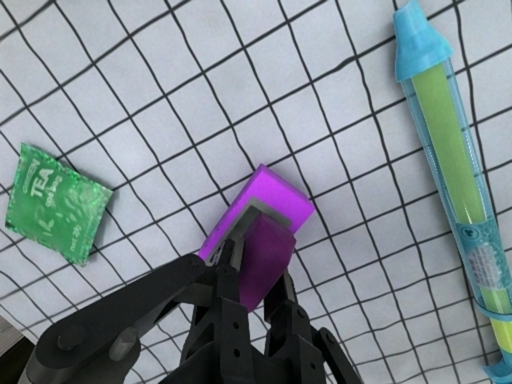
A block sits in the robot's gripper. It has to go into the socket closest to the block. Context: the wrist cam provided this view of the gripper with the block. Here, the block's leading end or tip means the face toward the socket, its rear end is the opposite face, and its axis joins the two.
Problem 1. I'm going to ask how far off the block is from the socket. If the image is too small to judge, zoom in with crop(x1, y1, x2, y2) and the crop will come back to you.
crop(170, 150, 330, 310)
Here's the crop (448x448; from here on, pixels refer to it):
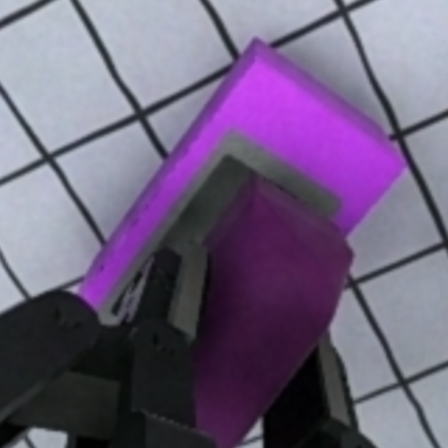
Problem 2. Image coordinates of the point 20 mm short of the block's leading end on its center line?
[239, 324]
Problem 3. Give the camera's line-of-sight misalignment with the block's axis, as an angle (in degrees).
27
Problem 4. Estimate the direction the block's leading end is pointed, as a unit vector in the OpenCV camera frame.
[-0.06, -0.18, 0.98]
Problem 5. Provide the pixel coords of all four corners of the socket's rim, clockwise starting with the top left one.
[227, 150], [320, 213], [195, 364], [106, 311]
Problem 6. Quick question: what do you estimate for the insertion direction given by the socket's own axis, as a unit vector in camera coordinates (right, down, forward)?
[0.02, -0.28, 0.96]
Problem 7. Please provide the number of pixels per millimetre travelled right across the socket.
3.3
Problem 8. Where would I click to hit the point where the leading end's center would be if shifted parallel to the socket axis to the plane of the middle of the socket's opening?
[235, 270]
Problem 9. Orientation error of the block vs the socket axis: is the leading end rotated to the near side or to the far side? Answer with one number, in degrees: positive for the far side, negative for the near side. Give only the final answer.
+6
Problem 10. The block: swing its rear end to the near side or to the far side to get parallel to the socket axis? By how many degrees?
6° to the far side
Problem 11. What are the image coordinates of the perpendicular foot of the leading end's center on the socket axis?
[208, 278]
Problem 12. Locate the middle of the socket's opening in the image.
[210, 264]
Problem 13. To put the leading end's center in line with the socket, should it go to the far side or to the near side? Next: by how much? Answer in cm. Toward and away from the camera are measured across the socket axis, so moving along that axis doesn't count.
0.15 cm to the near side
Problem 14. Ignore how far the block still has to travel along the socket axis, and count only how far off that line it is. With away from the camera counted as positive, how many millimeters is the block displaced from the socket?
1.5 mm
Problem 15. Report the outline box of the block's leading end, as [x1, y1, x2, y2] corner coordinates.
[130, 169, 342, 394]
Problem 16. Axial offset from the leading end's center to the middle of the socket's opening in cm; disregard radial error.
0.79 cm
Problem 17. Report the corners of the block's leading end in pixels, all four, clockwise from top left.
[252, 169], [342, 227], [219, 394], [130, 343]
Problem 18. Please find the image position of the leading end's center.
[235, 285]
